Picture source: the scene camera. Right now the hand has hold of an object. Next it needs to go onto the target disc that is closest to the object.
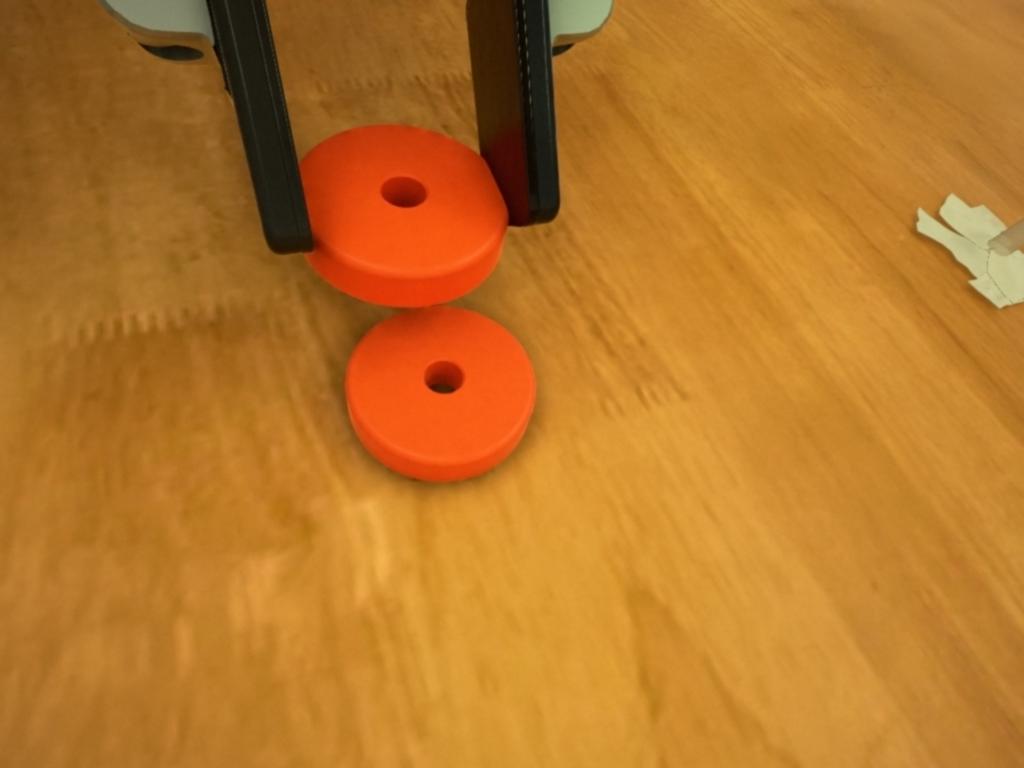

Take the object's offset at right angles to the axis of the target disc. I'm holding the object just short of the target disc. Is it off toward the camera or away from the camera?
It's off away from the camera.

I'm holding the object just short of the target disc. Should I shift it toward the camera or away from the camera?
I should shift it toward the camera.

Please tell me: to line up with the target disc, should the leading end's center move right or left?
Right

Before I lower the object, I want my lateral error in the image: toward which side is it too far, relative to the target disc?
The left.

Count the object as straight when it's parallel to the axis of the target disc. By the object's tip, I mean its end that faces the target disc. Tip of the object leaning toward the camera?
No

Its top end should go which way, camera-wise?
Away from the camera.
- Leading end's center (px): [402, 230]
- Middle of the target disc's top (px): [443, 375]
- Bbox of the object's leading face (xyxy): [296, 163, 501, 310]
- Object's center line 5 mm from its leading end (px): [403, 210]
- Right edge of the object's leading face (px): [501, 241]
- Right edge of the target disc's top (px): [537, 380]
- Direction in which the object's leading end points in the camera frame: [-0.18, 0.51, 0.84]
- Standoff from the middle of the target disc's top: 0.0181 m
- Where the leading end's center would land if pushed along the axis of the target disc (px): [402, 295]
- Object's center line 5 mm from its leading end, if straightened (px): [402, 209]
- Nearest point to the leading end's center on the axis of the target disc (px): [450, 317]
